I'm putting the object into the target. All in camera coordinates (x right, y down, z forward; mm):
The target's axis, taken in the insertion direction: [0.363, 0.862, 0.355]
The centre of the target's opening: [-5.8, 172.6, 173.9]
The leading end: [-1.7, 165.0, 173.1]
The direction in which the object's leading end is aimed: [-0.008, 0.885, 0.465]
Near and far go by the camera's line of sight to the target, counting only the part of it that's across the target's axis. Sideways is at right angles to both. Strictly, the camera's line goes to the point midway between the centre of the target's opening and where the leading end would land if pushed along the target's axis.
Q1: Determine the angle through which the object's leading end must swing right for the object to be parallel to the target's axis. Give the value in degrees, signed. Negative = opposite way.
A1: 12.5
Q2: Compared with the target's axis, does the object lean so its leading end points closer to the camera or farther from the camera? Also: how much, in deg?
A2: Farther, 18.7 degrees
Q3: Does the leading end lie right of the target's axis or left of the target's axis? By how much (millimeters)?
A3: Right, 6 mm
